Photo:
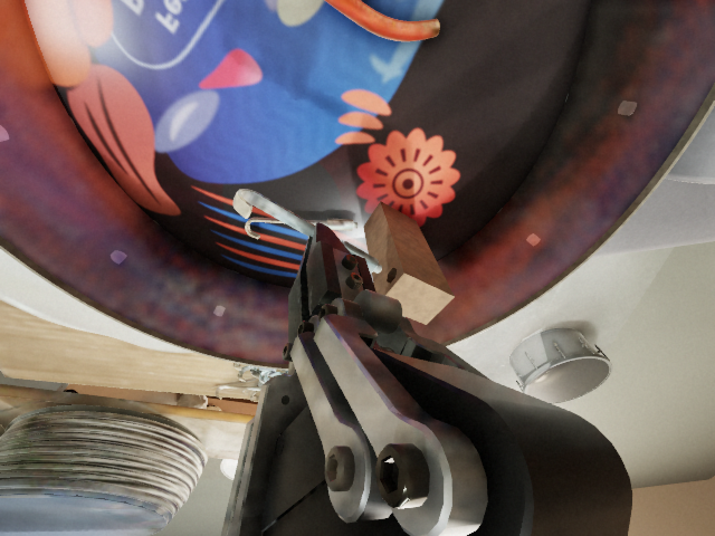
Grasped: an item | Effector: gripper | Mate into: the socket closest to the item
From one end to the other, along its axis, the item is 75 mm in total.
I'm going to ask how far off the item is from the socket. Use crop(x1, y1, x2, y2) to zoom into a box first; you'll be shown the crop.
crop(330, 220, 450, 340)
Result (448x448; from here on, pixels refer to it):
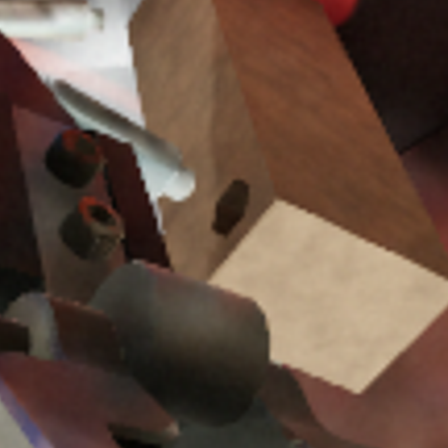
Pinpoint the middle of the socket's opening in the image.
[230, 207]
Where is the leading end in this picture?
[189, 188]
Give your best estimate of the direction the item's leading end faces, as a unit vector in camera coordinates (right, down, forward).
[0.85, 0.47, 0.22]
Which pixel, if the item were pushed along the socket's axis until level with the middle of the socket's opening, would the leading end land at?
[249, 215]
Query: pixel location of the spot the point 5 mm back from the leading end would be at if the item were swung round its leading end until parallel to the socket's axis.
[159, 173]
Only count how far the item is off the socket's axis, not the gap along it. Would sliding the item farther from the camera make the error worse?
No
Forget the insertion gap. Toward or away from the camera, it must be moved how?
Away from the camera
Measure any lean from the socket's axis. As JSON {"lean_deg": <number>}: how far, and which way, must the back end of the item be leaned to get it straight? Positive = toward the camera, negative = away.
{"lean_deg": 7.9}
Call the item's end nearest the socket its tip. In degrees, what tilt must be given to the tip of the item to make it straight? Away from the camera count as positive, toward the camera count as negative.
+7.9°
